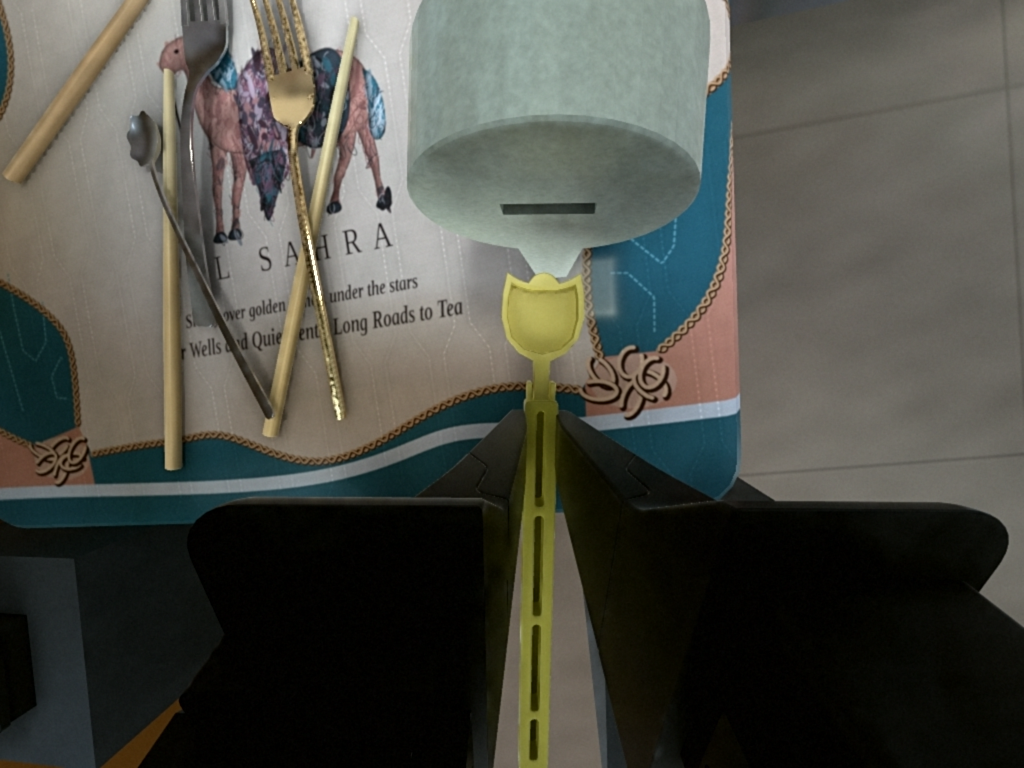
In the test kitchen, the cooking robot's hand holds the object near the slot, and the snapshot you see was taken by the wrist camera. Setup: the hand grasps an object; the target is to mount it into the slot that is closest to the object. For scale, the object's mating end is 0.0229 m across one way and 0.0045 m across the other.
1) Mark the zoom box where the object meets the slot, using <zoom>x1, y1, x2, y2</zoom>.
<zoom>310, 50, 790, 530</zoom>
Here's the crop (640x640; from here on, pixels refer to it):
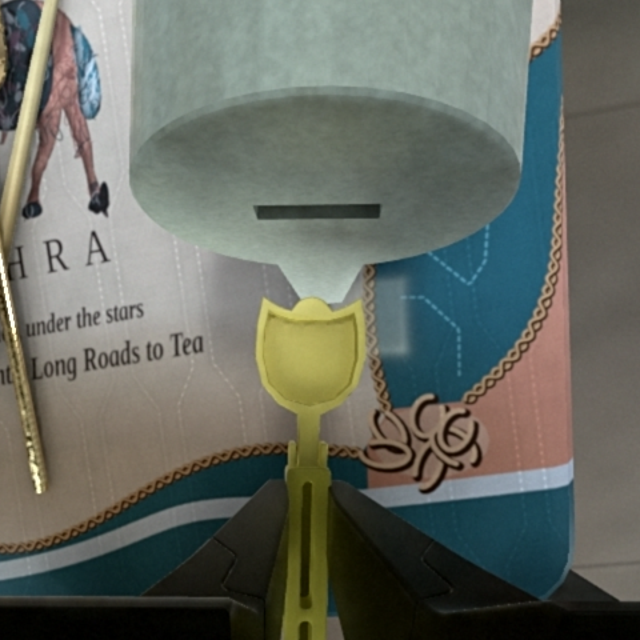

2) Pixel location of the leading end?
(311, 298)

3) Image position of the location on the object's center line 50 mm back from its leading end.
(305, 531)

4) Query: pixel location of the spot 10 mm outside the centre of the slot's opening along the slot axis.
(315, 262)

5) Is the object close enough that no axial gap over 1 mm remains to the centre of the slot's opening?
No

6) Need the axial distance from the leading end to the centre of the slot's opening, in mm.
16.8 mm

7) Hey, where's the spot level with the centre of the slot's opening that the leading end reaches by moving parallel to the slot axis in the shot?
(314, 215)

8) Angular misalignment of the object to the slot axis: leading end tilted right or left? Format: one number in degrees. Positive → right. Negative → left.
-1.1

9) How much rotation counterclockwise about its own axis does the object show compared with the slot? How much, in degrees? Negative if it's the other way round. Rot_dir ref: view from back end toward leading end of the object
-8.5

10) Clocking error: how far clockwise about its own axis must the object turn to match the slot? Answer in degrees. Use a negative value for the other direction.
-8.5

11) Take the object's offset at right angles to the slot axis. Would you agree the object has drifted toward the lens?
No

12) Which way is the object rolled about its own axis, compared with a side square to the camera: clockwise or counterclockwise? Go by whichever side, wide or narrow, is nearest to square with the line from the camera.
Clockwise

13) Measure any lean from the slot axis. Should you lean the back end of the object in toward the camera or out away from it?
toward

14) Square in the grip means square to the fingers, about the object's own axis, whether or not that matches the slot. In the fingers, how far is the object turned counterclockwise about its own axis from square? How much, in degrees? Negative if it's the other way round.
-0.9
